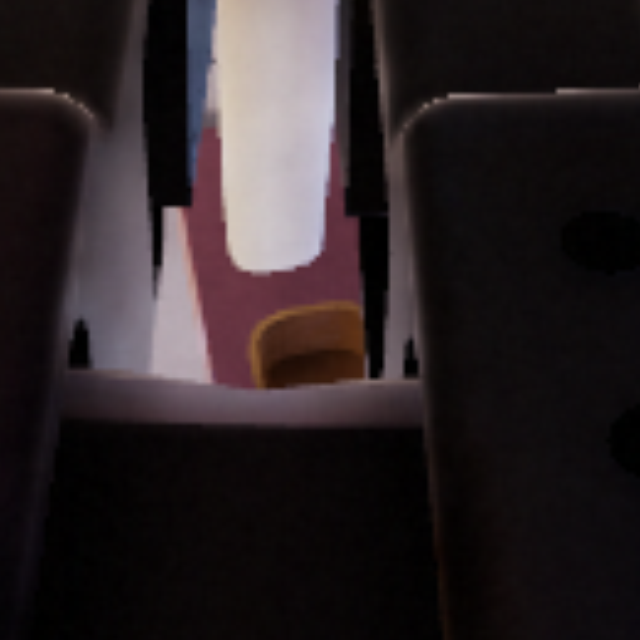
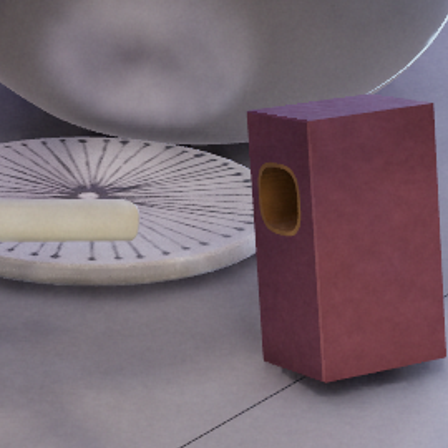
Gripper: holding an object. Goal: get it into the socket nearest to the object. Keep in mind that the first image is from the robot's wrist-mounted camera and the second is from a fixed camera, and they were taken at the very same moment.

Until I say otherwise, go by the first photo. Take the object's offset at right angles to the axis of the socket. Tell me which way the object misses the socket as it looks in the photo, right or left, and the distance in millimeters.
Left, 5.8 millimeters

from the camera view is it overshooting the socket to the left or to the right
to the left

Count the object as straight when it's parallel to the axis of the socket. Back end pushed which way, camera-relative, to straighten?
Away from the camera.

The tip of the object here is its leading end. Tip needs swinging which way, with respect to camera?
Toward the camera.

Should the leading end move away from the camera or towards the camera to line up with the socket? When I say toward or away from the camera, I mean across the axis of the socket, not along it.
away
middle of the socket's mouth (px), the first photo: (319, 357)
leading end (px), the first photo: (274, 239)
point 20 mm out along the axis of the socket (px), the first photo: (320, 295)
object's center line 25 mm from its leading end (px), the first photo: (273, 158)
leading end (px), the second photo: (130, 220)
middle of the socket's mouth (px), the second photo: (279, 199)
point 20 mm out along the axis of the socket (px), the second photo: (203, 211)
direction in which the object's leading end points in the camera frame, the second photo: [0.86, -0.04, 0.52]
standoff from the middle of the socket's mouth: 41.8 mm
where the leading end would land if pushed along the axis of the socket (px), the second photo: (292, 193)
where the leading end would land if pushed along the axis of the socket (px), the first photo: (277, 376)

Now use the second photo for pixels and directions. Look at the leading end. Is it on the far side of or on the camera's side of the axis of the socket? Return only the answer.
camera's side
